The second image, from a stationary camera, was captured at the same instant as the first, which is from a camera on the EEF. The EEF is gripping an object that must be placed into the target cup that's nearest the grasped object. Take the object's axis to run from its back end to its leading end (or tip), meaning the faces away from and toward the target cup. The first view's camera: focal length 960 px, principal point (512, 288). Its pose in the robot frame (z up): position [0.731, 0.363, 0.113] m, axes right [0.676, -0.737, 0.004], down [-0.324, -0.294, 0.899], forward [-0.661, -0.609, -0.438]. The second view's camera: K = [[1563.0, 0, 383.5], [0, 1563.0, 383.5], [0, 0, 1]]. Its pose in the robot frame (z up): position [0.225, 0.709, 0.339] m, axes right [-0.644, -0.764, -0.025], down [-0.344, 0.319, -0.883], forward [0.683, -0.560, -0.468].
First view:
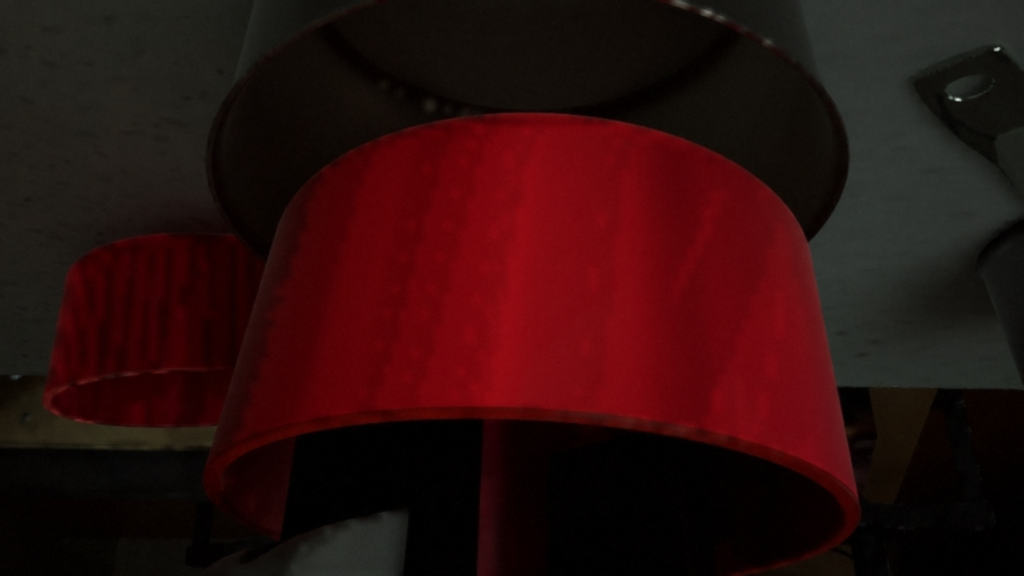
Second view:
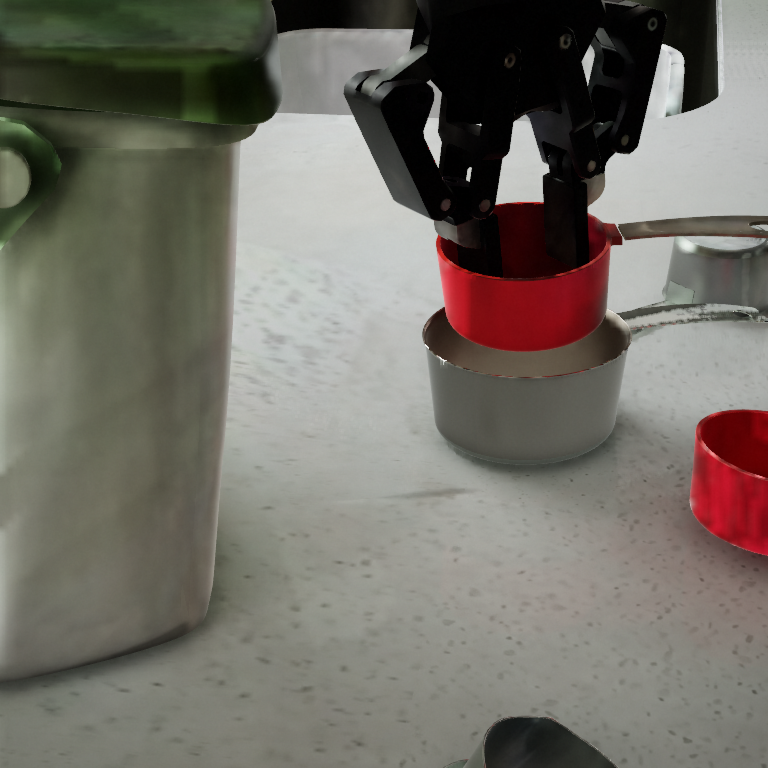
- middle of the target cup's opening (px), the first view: (532, 209)
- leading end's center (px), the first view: (540, 257)
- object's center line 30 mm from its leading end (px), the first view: (529, 475)
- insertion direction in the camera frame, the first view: [0.00, -0.90, 0.44]
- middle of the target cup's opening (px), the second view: (526, 332)
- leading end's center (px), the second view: (526, 315)
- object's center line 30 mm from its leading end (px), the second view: (524, 251)
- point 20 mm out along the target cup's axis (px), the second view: (527, 289)
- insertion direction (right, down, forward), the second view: [0.03, 0.88, 0.47]
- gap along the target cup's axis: 8 mm
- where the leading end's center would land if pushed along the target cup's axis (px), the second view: (525, 331)
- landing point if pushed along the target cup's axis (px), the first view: (539, 208)

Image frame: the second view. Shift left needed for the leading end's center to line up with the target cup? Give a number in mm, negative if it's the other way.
0

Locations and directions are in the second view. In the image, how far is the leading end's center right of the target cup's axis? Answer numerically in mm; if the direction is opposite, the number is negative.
0

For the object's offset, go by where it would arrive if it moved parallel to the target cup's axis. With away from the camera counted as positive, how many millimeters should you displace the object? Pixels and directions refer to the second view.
-1 mm

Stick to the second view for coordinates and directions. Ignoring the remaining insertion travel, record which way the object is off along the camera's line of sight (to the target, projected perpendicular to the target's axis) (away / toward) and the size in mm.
Away, 1 mm

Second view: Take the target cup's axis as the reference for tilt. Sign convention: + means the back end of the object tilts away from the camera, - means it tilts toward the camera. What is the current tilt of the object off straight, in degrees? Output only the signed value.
-3

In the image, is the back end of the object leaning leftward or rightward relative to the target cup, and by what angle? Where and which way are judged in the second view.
Leftward, 2°

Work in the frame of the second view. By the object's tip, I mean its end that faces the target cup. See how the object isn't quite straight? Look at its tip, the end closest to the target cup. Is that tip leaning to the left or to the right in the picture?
Right

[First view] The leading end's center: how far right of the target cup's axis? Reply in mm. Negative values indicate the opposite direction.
1
